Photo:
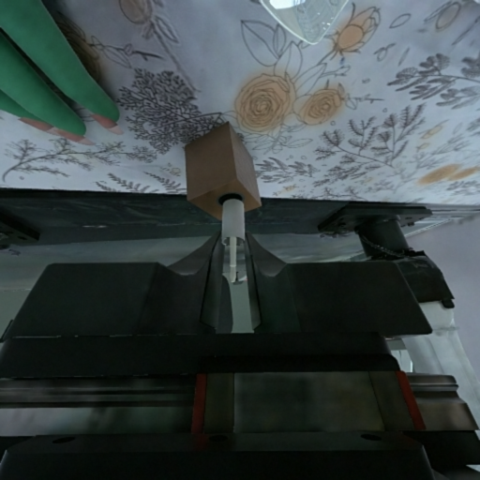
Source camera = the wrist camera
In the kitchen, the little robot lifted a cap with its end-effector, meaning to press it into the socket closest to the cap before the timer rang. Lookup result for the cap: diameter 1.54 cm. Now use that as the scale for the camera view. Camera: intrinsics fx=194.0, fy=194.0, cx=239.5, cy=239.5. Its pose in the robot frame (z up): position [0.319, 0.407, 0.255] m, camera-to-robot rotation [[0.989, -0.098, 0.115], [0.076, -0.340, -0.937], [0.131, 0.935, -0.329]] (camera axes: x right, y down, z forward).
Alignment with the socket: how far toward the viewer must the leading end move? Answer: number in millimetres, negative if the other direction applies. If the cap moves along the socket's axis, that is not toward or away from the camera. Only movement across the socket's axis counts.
1.9
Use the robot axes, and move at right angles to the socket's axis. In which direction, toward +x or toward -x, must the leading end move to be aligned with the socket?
-x
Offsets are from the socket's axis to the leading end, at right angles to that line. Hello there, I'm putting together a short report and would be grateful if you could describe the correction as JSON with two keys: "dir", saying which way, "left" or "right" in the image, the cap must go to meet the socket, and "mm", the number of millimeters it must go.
{"dir": "left", "mm": 1.6}
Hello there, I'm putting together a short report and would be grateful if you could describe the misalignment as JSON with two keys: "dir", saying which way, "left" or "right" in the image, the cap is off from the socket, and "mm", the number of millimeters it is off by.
{"dir": "right", "mm": 1.6}
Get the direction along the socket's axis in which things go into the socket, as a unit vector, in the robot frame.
[0.00, 0.00, -1.00]
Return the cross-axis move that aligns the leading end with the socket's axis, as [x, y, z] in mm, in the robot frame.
[-1.8, 1.7, 0.0]
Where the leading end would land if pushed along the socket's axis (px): [232, 201]
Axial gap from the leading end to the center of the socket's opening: 3.1 mm
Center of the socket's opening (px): [230, 200]
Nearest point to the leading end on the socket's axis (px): [231, 203]
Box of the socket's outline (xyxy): [218, 193, 242, 206]
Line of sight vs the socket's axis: 59°
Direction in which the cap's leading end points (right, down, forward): [-0.01, -0.90, 0.44]
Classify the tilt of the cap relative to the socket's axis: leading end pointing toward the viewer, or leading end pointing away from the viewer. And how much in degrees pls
Away, 7°
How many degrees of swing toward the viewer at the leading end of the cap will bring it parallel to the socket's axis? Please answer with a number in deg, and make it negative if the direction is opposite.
7
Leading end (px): [233, 204]
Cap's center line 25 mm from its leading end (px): [233, 234]
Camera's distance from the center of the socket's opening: 14.6 cm
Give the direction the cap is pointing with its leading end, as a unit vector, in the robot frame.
[0.13, -0.11, -0.99]
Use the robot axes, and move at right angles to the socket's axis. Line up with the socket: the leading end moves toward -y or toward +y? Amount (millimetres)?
+y, 1.7 mm
